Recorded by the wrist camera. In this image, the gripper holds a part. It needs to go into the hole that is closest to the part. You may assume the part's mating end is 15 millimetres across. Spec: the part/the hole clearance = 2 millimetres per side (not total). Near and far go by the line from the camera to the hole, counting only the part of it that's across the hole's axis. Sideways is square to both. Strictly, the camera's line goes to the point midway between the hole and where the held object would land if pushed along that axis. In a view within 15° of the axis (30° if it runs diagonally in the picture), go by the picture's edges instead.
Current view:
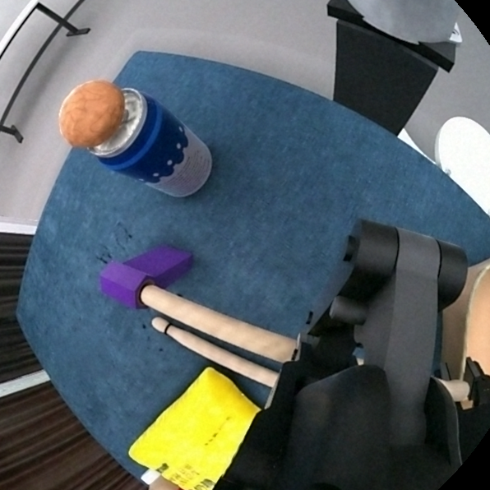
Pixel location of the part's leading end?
(145,292)
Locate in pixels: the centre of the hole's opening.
(146,292)
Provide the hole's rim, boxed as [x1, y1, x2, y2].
[138, 281, 154, 304]
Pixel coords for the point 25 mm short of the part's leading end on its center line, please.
(171,305)
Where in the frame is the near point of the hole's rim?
(140,290)
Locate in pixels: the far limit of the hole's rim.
(152,295)
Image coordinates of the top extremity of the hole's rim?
(151,281)
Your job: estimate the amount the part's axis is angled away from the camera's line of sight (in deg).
52
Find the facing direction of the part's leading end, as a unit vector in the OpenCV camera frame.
[-0.84, -0.21, 0.51]
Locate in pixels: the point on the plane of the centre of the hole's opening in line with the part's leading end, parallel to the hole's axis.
(143,292)
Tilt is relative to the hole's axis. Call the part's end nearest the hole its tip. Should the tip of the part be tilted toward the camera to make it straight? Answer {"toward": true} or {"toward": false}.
{"toward": true}
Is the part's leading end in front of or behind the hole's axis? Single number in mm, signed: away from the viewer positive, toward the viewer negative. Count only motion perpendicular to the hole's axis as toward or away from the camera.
-4
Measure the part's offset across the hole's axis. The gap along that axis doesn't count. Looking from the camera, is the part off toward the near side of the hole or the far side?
Near side
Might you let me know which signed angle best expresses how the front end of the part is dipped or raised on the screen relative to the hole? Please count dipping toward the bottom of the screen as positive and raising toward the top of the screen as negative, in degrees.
-2°
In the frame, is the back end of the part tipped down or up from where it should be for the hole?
down
